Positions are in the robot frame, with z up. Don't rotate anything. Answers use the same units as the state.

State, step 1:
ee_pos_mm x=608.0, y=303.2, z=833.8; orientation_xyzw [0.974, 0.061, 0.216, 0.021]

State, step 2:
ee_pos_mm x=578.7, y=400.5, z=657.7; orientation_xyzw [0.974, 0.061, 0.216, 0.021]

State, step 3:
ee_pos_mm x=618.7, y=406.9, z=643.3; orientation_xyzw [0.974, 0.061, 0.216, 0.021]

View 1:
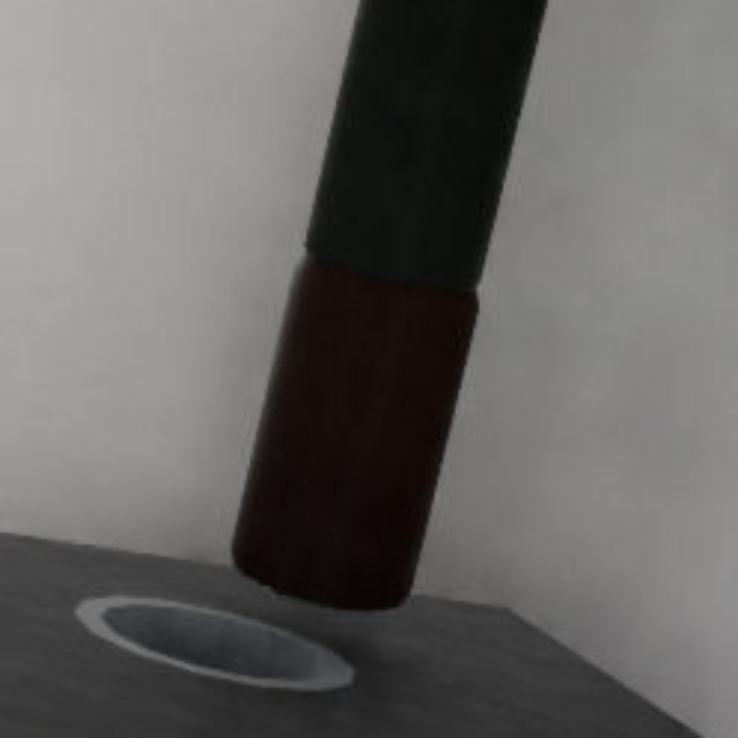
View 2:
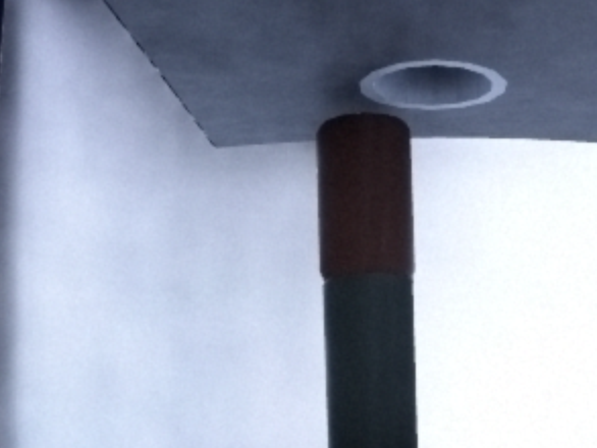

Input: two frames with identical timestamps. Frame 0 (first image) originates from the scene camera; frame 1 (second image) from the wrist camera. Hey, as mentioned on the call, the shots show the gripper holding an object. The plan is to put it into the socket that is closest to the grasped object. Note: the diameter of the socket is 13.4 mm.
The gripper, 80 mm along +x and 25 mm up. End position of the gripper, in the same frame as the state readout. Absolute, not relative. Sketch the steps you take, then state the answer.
Now at x=618.7, y=406.9, z=643.3
Move by x=80.0, y=0.0, z=25.0
x: 618.7 + 80.0 = 698.7
y: 406.9 + 0.0 = 406.9
z: 643.3 + 25.0 = 668.3
So: x=698.7, y=406.9, z=668.3
